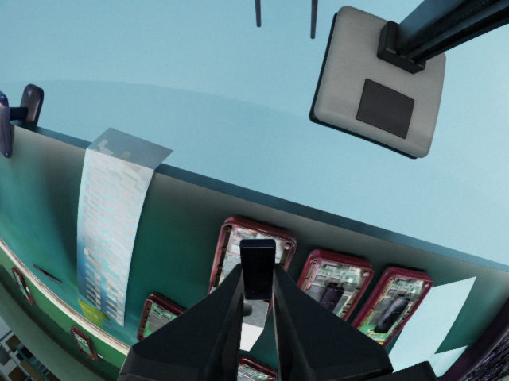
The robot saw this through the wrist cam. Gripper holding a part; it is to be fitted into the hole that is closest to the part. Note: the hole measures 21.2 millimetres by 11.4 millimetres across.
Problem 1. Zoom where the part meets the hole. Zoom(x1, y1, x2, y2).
zoom(200, 220, 330, 350)
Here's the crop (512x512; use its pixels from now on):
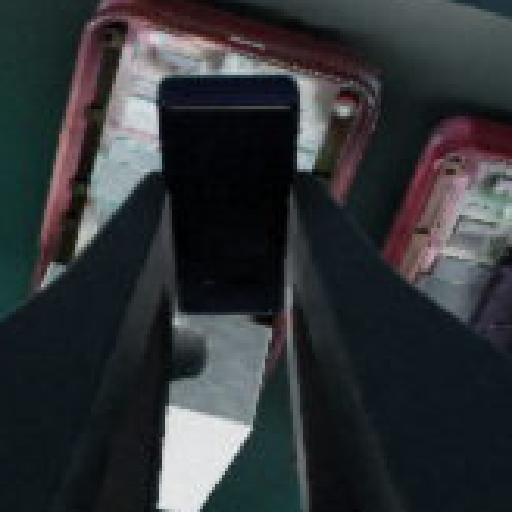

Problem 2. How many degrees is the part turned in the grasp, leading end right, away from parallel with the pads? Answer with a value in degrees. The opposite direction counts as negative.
0
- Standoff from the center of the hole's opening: 15.9 mm
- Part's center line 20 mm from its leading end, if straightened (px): x=262, y=227

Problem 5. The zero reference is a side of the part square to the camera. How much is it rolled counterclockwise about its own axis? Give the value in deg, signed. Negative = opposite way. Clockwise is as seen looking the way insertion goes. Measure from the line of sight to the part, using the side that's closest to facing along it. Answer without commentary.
0

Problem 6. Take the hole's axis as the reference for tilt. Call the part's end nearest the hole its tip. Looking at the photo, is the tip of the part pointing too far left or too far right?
It's pointing too far right.

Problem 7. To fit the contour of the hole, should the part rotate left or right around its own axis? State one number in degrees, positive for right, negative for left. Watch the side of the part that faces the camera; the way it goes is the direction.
-12

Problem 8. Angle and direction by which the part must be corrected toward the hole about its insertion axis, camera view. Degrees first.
12° clockwise

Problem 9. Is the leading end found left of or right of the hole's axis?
Right

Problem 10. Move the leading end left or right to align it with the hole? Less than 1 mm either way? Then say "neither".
Left
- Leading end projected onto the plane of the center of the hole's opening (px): x=209, y=352
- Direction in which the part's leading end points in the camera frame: [0.02, 0.85, 0.52]
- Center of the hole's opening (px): x=143, y=340
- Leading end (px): x=230, y=303
